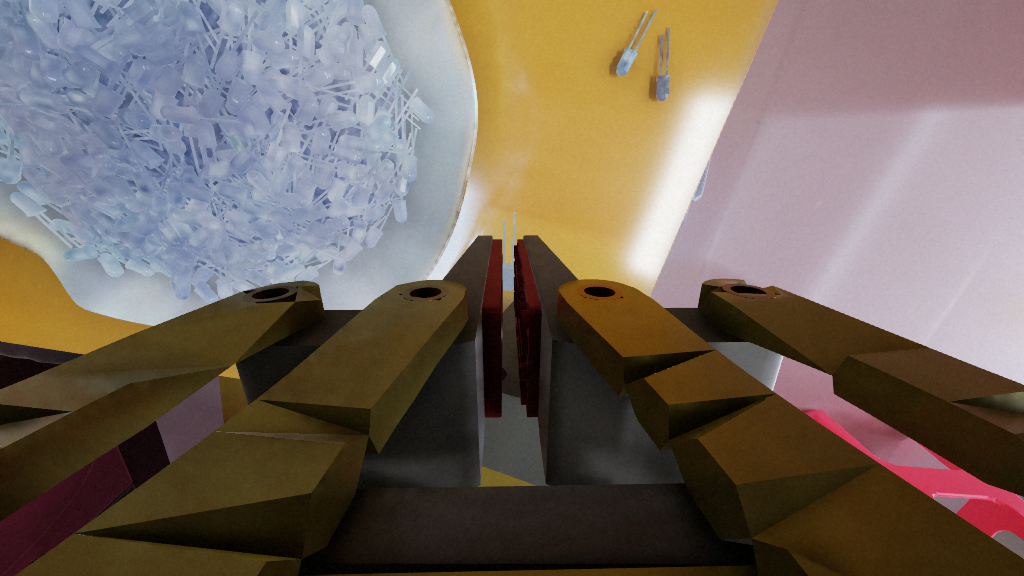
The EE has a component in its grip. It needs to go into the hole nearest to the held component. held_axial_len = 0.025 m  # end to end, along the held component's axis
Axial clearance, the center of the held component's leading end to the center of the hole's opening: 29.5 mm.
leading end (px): (507, 290)
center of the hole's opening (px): (494, 374)
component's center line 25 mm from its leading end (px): (509, 213)
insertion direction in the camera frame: [-0.02, 0.92, 0.39]
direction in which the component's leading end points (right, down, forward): [-0.03, 0.92, 0.40]
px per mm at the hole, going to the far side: 1.8
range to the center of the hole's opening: 12.2 cm
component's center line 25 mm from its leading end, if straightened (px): (508, 212)
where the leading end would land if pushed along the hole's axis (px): (505, 366)
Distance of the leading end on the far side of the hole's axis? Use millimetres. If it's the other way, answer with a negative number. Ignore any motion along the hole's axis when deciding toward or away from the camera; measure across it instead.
4.6
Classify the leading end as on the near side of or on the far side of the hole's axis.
far side
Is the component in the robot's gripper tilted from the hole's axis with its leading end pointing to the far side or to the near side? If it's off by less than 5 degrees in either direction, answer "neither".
neither
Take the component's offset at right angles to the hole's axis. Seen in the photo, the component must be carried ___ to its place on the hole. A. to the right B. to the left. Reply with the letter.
B
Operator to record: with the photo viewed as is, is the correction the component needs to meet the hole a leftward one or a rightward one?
Leftward
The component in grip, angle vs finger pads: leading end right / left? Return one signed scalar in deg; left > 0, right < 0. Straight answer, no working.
2
